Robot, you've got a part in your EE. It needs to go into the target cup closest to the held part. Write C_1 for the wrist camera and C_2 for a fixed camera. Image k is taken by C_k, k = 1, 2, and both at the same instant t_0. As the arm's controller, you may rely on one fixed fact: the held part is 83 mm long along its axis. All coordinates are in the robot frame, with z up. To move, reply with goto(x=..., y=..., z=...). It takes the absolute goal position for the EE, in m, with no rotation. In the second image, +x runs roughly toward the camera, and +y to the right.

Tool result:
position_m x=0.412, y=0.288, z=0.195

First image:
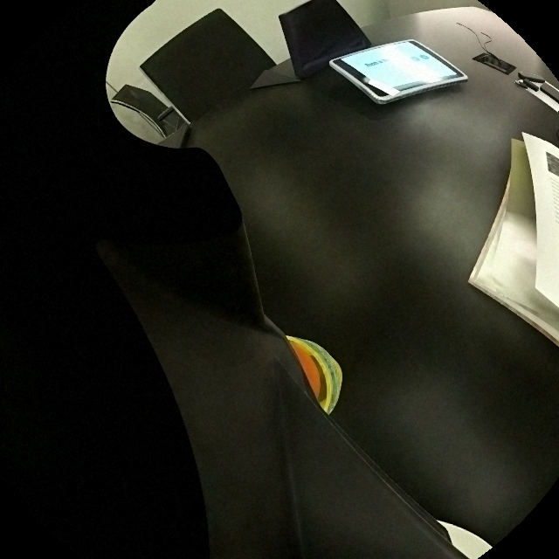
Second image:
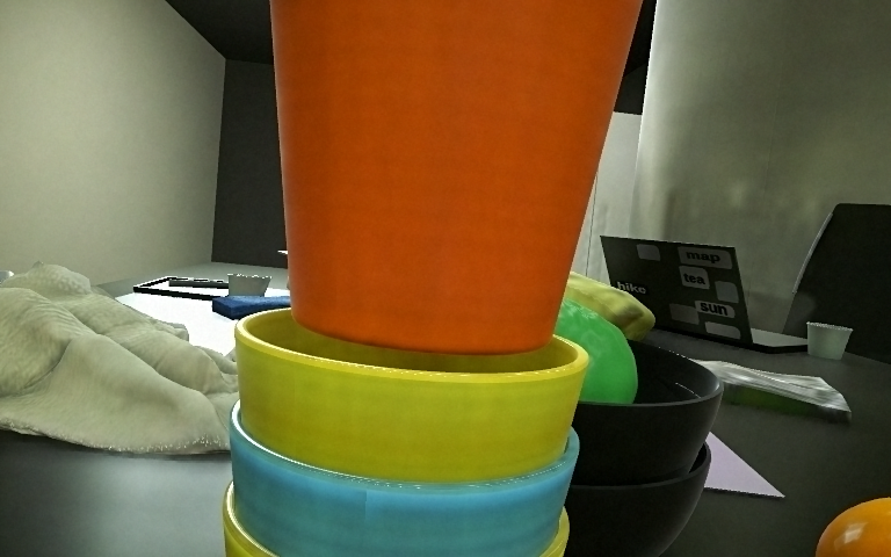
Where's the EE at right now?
x=0.412, y=0.288, z=0.195
